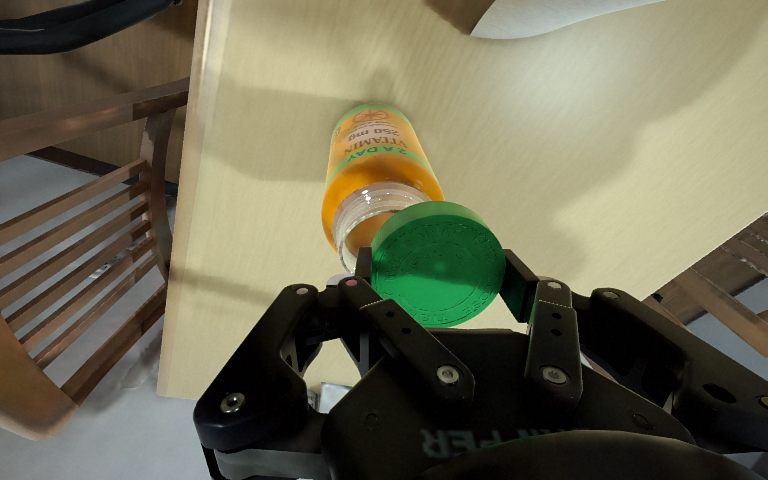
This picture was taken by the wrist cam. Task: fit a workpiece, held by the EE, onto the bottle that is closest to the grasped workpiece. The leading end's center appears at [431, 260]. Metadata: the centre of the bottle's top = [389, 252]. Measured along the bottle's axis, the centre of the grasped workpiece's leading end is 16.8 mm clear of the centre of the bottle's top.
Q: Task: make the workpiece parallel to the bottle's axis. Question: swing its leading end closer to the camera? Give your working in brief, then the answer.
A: If it were straight, the workpiece would be seen about 44° from end-on
It's seen about 33° from end-on
Its back end leans 44 - 33 = 11° closer to the camera, so its leading end points farther from the camera
=> Yes
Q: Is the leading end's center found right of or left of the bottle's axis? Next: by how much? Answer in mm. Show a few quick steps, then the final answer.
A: Leading end at [431, 260], bottle at [389, 252]
Gap along the axis ≈ 16.8 mm
Pushed straight on, it lands at [425, 241]
Its miss has a component of 37.3 px right
Scale that way ≈ 1.64 px/mm
Offset = 37.3 / 1.64 = 22.7 mm
=> Right, 22.7 mm
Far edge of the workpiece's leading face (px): [440, 307]
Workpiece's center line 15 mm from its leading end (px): [436, 275]
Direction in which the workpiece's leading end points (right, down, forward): [-0.03, -0.46, 0.89]
